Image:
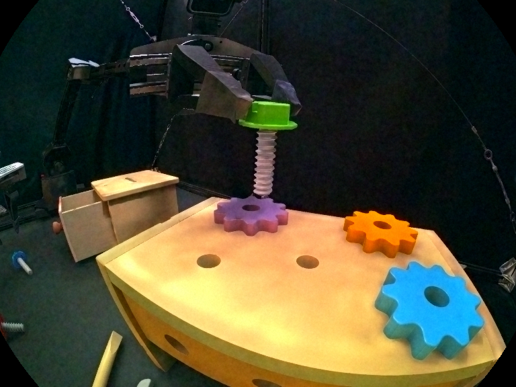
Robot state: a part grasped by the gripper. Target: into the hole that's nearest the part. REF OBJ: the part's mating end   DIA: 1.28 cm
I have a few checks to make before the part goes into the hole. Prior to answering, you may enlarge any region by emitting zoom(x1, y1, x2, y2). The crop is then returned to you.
zoom(190, 110, 320, 240)
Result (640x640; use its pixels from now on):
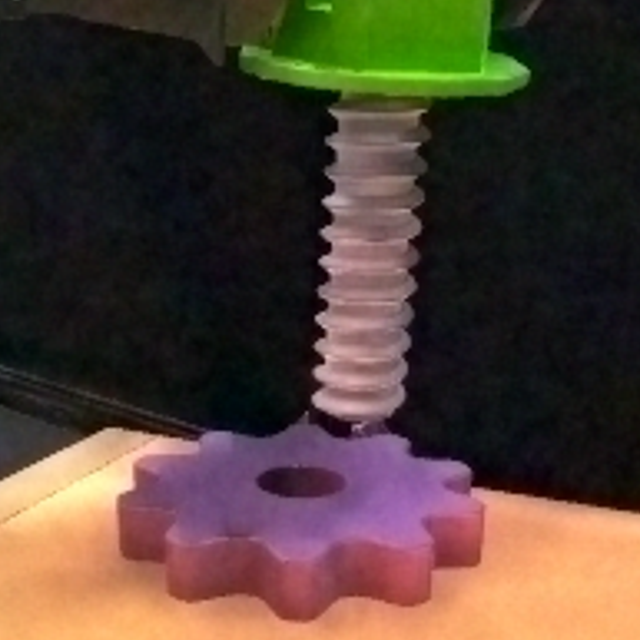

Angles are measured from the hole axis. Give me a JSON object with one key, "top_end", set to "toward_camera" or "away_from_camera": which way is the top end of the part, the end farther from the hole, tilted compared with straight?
{"top_end": "toward_camera"}

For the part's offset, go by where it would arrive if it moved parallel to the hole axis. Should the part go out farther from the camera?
Yes

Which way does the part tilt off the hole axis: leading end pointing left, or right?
Left

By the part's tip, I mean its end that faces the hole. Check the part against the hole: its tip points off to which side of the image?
Left

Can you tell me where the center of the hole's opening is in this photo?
[302, 480]

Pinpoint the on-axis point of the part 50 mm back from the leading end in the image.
[378, 40]

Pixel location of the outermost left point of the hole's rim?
[256, 479]

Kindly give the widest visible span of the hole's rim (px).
90 px

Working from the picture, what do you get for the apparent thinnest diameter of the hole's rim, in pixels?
33 px

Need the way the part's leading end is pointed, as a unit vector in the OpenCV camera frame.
[-0.06, 0.87, 0.48]

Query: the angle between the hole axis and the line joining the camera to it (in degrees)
69°

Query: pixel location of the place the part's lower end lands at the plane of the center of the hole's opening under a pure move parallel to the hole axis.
[349, 495]
